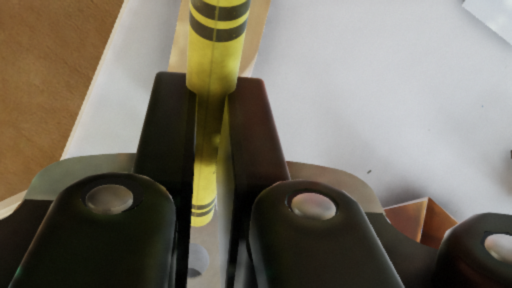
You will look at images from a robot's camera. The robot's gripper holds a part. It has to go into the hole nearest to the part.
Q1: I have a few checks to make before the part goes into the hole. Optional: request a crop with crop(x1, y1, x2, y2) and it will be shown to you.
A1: crop(80, 78, 290, 288)
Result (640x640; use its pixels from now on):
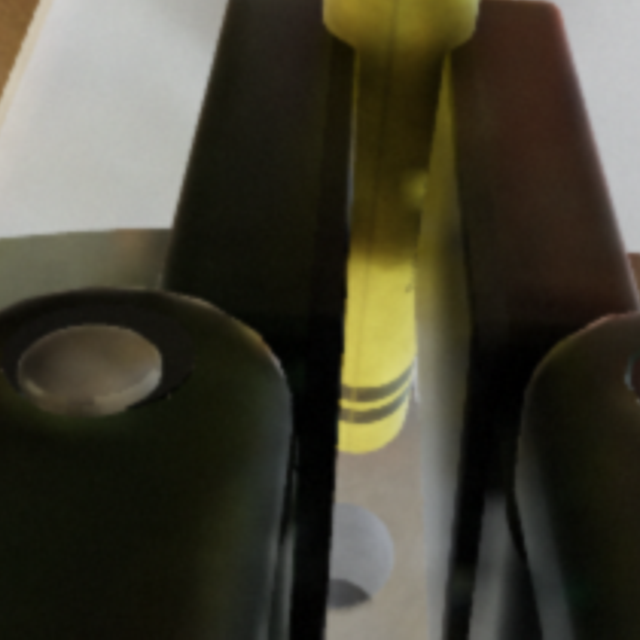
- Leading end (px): (355, 407)
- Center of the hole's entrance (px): (337, 554)
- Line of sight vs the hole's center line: 23°
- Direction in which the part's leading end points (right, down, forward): [-0.14, 0.52, 0.84]
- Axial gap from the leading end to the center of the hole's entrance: 24.9 mm
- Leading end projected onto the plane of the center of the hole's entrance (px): (341, 534)

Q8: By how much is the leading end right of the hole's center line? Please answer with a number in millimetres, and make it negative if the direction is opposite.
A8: 0.1

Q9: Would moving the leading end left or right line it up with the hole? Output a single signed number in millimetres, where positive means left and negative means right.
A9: 0.1

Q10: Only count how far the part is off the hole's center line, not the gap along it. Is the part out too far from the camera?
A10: Yes

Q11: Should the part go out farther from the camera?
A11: No

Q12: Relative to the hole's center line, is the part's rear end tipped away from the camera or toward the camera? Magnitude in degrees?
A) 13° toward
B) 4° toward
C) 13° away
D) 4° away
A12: B

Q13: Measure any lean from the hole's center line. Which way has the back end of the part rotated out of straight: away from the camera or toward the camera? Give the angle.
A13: Toward the camera, 4°

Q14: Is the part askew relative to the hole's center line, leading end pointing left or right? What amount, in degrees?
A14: 0°
